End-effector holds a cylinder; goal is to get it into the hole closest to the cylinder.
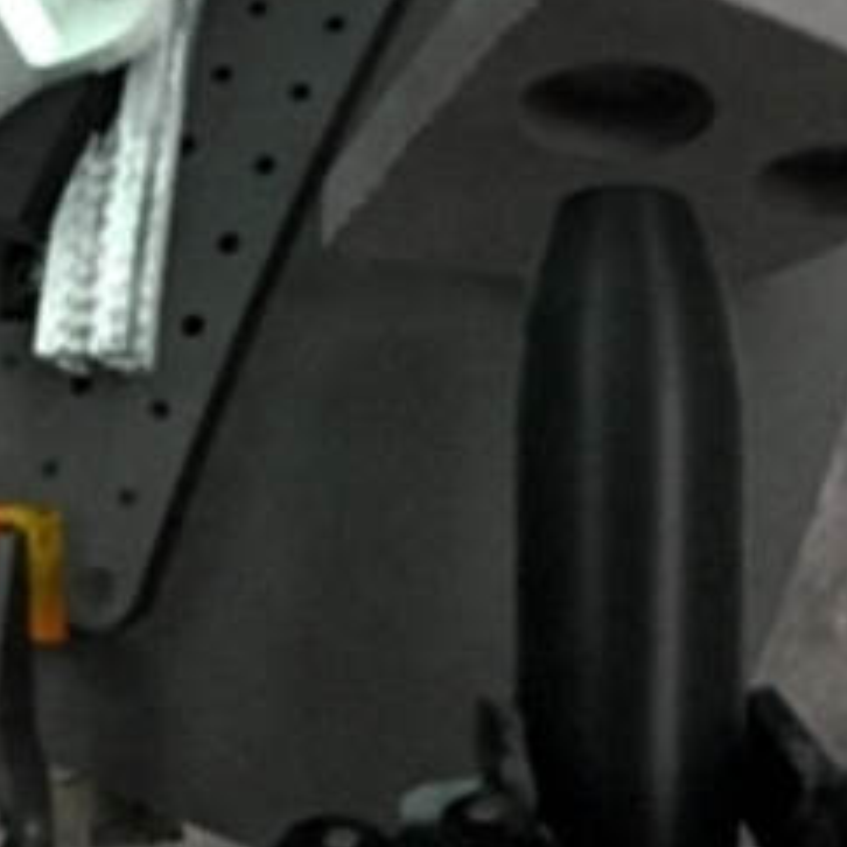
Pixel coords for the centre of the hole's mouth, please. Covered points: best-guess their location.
(615, 113)
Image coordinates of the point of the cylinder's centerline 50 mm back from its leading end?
(630, 487)
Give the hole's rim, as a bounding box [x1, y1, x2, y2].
[513, 61, 716, 157]
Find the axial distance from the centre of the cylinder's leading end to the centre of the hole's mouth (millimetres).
17.1 mm
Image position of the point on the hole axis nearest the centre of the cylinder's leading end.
(619, 197)
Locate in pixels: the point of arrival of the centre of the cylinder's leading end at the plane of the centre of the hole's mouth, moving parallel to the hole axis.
(618, 120)
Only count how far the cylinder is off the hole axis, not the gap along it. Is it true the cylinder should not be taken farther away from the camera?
Yes
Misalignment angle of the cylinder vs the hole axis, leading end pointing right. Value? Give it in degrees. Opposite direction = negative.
1
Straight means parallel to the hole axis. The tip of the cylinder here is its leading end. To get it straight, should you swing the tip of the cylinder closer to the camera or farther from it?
farther
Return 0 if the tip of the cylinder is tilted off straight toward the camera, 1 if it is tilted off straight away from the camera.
0
